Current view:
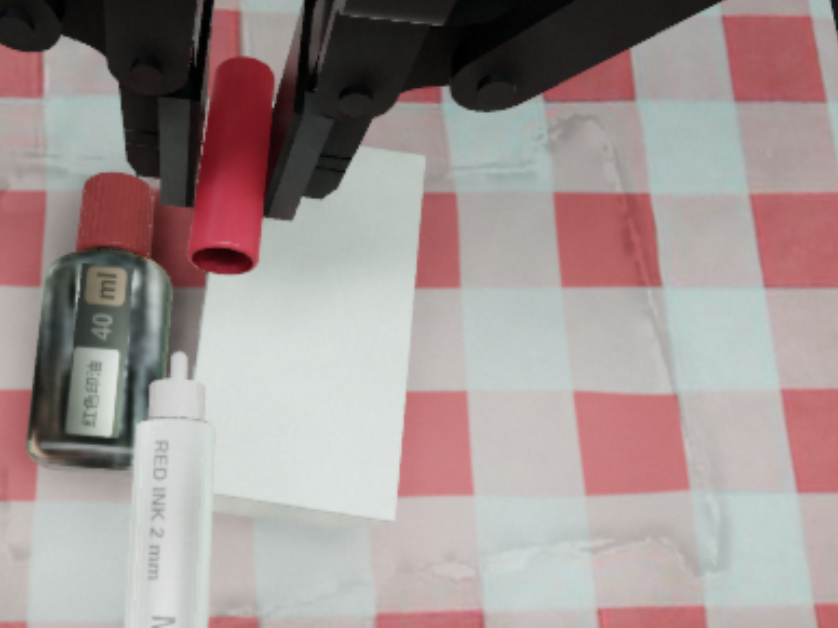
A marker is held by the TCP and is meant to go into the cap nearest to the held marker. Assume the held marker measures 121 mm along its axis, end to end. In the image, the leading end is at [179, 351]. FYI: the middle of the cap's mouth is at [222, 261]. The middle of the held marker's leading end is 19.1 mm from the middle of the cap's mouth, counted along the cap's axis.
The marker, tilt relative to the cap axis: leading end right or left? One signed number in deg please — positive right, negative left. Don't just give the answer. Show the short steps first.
Leading end at [179, 351]
50 mm back along its center line: [166, 622]
If it were straight, that would be at [145, 619]
The difference has a component of 21.1 px right
At about 5.64 px/mm, that's 21.1 / 5.64 = 3.7 mm
Its rear end leans asin(3.7 / 50) = 4° that way, so its leading end points left
So: -4
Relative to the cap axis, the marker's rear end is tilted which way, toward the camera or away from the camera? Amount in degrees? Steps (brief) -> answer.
If it were straight, the marker would be seen about 73° from end-on
It's seen about 72° from end-on
Its rear end leans 73 - 72 = 1° toward the camera, so its leading end points away from the camera
So: Toward, 1°
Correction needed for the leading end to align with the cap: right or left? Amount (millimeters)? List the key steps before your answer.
Leading end at [179, 351], cap at [222, 261]
Gap along the axis ≈ 19.1 mm
Pushed straight in, it lands at [191, 257]
Its miss has a component of 31.1 px left
Scale that way ≈ 5.15 px/mm
Offset = 31.1 / 5.15 = 6.0 mm
So: Right, 6.0 mm
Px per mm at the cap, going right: 5.2
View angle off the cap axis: 66°
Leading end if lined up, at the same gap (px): [211, 355]
